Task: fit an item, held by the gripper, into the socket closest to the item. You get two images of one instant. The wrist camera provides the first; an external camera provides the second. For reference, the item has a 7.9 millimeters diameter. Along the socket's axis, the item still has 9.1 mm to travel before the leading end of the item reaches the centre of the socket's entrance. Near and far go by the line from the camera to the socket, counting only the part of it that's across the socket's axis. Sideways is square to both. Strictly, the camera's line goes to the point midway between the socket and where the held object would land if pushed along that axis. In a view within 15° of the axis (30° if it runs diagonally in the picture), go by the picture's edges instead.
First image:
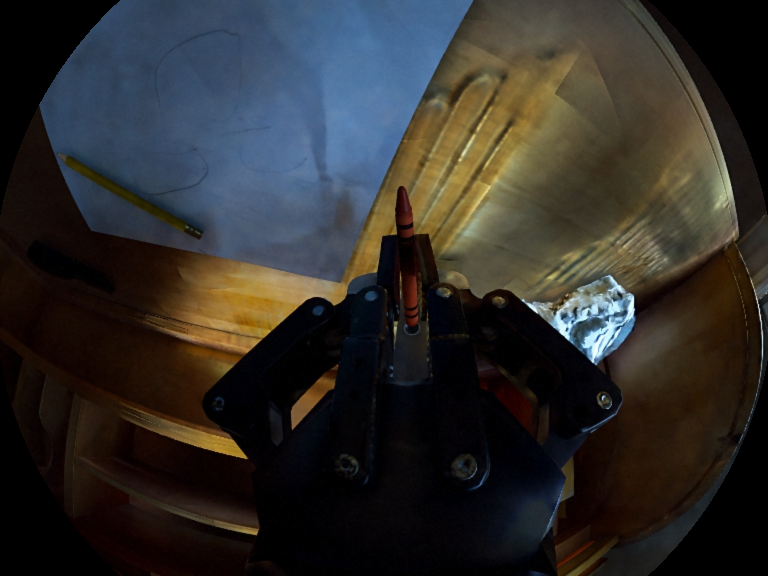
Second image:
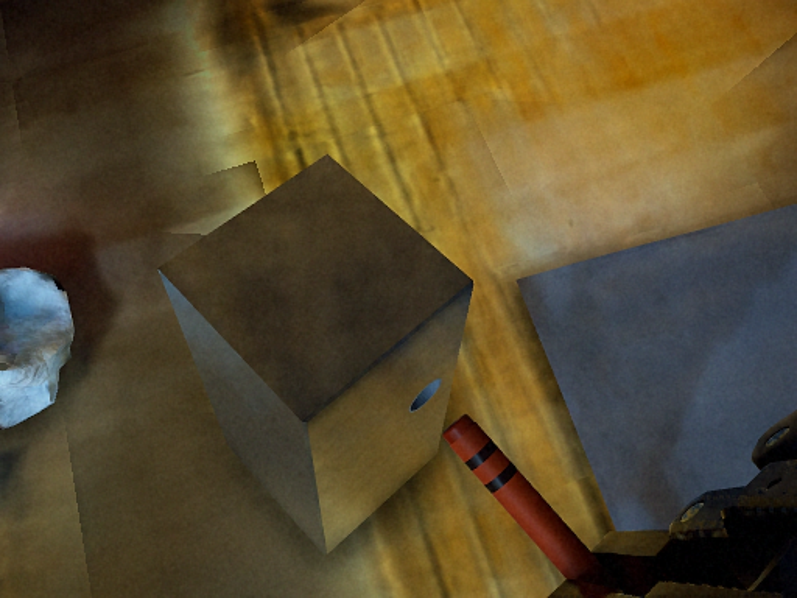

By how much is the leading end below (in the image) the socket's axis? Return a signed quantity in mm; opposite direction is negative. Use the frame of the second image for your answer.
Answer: 0.1
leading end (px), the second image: (453, 423)
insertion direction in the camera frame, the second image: [-0.69, -0.63, 0.35]
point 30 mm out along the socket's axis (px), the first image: (409, 305)
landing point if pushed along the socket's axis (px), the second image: (424, 395)
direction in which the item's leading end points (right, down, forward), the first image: [0.11, 0.74, 0.66]
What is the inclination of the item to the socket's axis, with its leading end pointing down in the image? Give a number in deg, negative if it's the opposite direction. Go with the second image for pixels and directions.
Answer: -4.7
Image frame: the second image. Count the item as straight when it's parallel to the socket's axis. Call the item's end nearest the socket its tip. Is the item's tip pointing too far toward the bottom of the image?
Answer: No
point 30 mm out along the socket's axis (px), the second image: (523, 490)
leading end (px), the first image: (411, 322)
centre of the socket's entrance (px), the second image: (425, 395)
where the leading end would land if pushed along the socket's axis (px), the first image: (412, 328)
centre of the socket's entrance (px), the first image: (412, 327)
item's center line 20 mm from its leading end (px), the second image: (514, 492)
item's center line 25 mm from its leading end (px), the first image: (409, 292)
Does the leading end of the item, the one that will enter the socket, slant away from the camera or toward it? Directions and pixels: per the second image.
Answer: toward
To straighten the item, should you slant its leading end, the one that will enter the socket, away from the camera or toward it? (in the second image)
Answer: away
